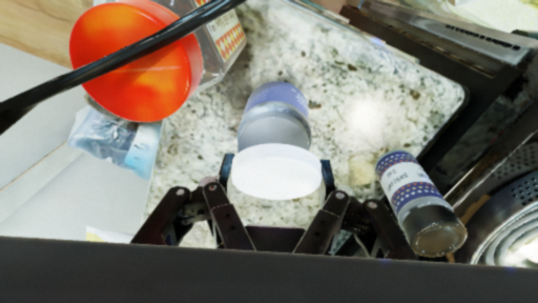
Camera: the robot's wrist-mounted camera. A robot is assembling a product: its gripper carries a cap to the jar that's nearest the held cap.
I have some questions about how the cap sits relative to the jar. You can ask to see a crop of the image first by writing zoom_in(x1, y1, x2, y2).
zoom_in(210, 100, 350, 240)
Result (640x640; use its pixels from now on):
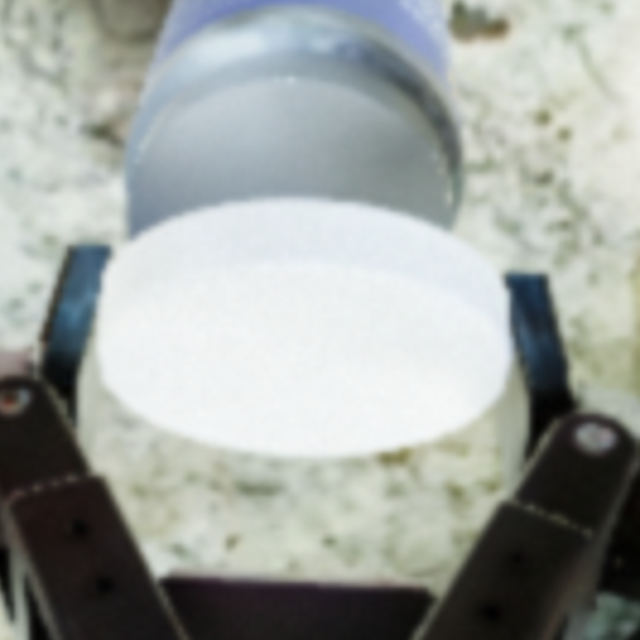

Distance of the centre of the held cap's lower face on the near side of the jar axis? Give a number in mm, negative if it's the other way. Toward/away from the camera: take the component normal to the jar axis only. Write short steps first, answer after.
Leading end at (302, 312), jar at (287, 227)
Gap along the axis ≈ 25.1 mm
Pushed straight on, it lands at (307, 230)
Its miss has a component of 1.6 px to the far side
Scale that way ≈ 4.77 px/mm
Offset = 1.6 / 4.77 = 0.3 mm
Final answer: -0.3

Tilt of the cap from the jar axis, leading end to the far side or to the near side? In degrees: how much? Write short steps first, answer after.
Leading end at (302, 312)
10 mm back along its center line: (299, 367)
If it were straight, that would be at (301, 350)
The difference has a component of 21.4 px to the far side
At about 5.1 px/mm, that's 21.4 / 5.1 = 4.2 mm
Its rear end leans asin(4.2 / 10) = 25° that way, so its leading end points to the near side
Final answer: 25° to the near side

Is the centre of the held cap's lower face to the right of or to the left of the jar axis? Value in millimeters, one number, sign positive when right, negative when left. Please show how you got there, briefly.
Leading end at (302, 312), jar at (287, 227)
Gap along the axis ≈ 25.1 mm
Pushed straight on, it lands at (307, 230)
Its miss has a component of 19.5 px right
Scale that way ≈ 5.62 px/mm
Offset = 19.5 / 5.62 = 3.5 mm
Final answer: +3.5

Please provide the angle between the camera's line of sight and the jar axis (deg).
32

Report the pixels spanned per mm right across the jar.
5.6

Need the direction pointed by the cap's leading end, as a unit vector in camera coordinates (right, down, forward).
[0.06, -0.84, 0.54]

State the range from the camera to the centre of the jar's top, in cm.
22.5 cm
